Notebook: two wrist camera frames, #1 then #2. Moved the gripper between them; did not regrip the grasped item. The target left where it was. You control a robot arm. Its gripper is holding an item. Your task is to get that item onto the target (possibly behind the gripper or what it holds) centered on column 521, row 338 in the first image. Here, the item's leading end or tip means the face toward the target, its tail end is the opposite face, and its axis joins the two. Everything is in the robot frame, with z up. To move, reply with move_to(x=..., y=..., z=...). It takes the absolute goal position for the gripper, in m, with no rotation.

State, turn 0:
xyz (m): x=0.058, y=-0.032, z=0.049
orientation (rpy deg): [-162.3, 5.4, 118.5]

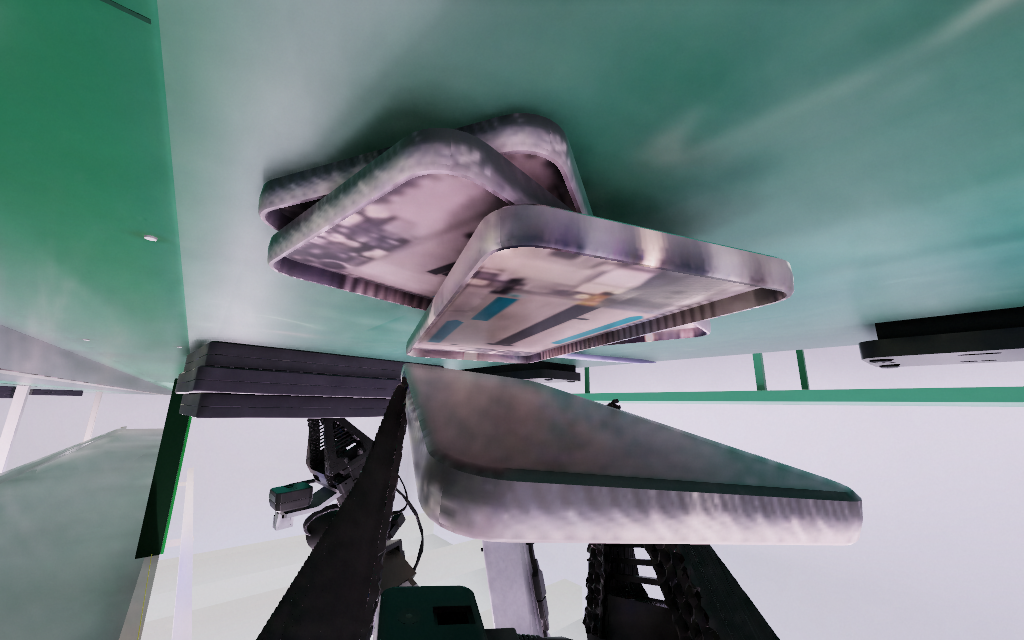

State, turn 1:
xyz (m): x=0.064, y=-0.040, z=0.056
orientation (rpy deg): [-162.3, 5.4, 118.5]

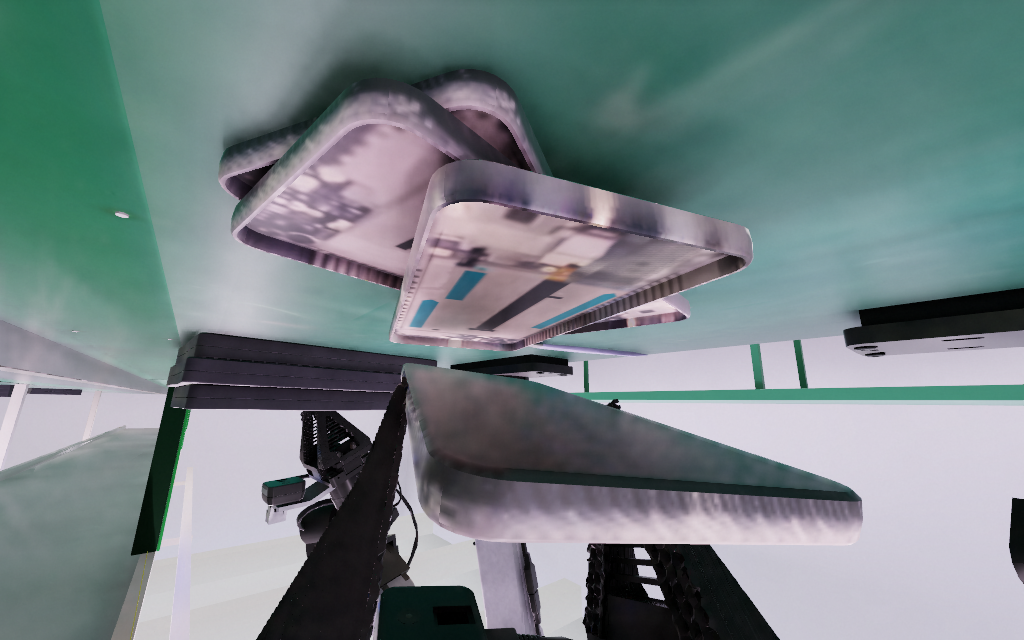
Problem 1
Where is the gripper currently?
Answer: x=0.064, y=-0.040, z=0.056
